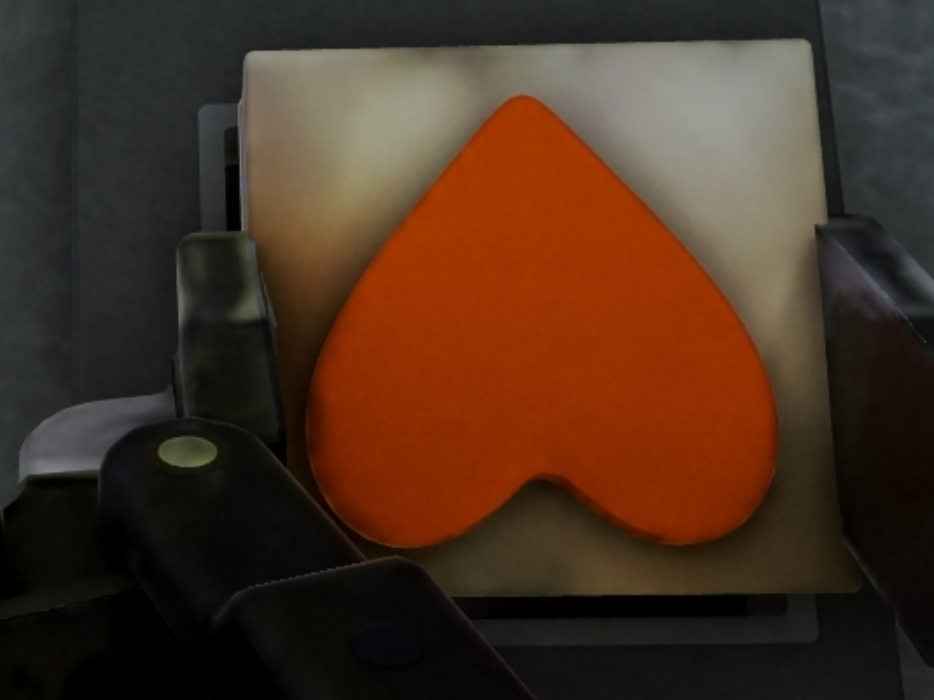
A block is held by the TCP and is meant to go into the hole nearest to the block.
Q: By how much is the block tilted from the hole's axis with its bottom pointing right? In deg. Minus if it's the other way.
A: 0
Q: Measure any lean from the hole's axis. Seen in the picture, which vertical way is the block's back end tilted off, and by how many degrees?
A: Down, 4°
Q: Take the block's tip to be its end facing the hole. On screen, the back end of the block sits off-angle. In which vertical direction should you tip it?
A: Up
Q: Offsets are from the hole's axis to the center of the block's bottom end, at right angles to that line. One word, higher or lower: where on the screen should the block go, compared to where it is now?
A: lower
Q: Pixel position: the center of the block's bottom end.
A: [506, 339]
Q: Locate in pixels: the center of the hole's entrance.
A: [494, 360]
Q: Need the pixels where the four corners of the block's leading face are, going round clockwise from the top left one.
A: [237, 103], [750, 92], [794, 593], [251, 599]
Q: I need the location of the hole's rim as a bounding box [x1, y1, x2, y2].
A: [223, 115, 789, 622]
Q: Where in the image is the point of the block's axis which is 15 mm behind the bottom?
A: [536, 316]
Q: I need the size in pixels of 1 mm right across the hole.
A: 10.2
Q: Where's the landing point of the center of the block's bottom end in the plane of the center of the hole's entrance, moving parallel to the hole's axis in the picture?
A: [495, 354]
